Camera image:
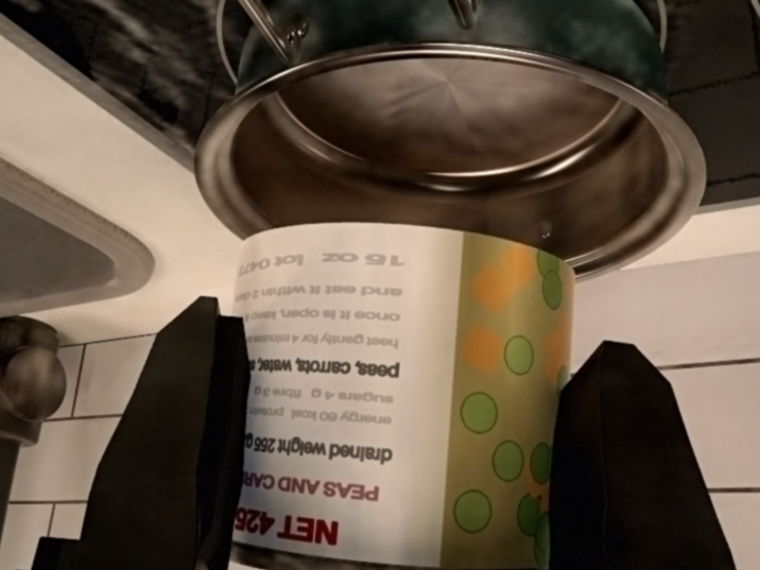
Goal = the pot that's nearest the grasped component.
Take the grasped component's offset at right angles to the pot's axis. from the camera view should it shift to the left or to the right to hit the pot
to the right
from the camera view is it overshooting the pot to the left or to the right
to the left
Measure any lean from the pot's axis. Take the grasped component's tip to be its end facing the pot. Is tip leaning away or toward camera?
toward
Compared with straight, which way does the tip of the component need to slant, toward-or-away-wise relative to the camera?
Away from the camera
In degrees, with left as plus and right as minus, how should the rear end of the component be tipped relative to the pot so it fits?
-2°
